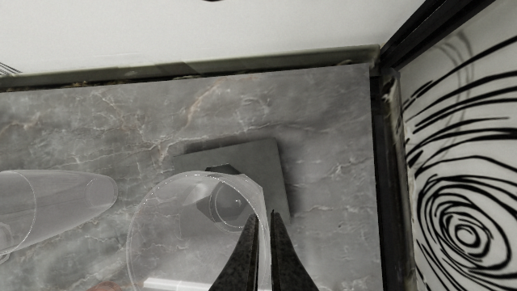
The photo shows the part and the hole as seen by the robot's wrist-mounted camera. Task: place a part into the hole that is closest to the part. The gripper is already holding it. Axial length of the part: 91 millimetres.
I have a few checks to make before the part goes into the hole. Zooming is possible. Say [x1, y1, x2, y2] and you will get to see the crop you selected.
[140, 110, 310, 280]
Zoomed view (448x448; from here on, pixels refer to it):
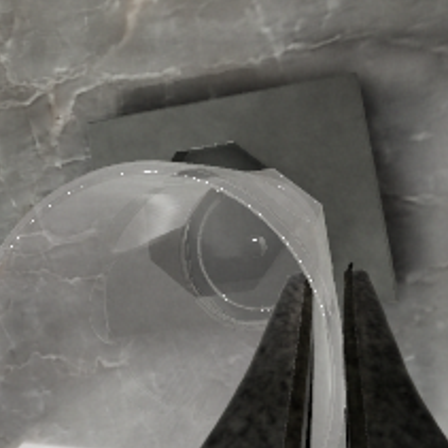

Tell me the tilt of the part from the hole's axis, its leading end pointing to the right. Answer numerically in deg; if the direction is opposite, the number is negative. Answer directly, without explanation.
0

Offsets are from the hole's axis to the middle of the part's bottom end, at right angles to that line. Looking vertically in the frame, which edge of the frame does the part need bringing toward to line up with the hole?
The top edge
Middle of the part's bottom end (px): (256, 245)
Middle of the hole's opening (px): (214, 218)
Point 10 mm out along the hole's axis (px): (205, 223)
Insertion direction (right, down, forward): [0.12, 0.10, 0.99]
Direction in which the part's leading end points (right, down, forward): [0.12, 0.10, 0.99]
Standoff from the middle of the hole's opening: 1 mm
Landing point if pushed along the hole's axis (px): (257, 244)
